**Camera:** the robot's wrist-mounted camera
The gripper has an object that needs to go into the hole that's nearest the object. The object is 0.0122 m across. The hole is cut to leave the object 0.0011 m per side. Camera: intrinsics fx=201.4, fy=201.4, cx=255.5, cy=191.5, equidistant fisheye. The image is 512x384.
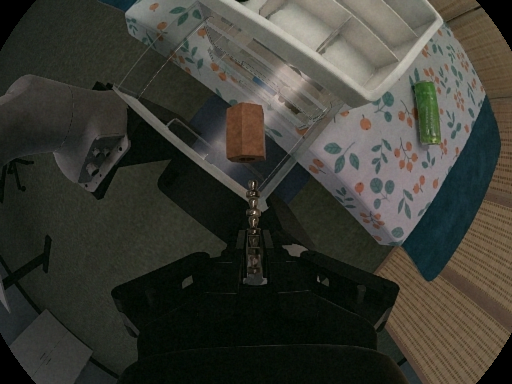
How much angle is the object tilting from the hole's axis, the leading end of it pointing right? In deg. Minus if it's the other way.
0.9
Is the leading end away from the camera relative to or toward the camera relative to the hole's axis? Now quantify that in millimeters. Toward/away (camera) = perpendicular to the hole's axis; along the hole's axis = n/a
Can't tell exactly from this view: probably between 17.0 mm toward and 1.0 mm away. I'd look again from closer, or from another side.
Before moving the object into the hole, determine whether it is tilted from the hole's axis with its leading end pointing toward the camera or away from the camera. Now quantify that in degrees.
away, 12.5 degrees
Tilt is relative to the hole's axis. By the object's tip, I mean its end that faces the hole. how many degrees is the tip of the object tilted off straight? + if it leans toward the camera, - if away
-12.5°
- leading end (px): [252, 180]
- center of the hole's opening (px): [246, 159]
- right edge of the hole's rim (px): [254, 159]
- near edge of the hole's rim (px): [246, 157]
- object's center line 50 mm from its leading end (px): [253, 239]
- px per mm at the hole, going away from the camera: 0.2
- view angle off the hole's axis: 78.0 degrees
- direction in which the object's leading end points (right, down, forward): [-0.02, -0.97, 0.26]
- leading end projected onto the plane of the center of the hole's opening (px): [252, 158]
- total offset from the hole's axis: 6.2 mm
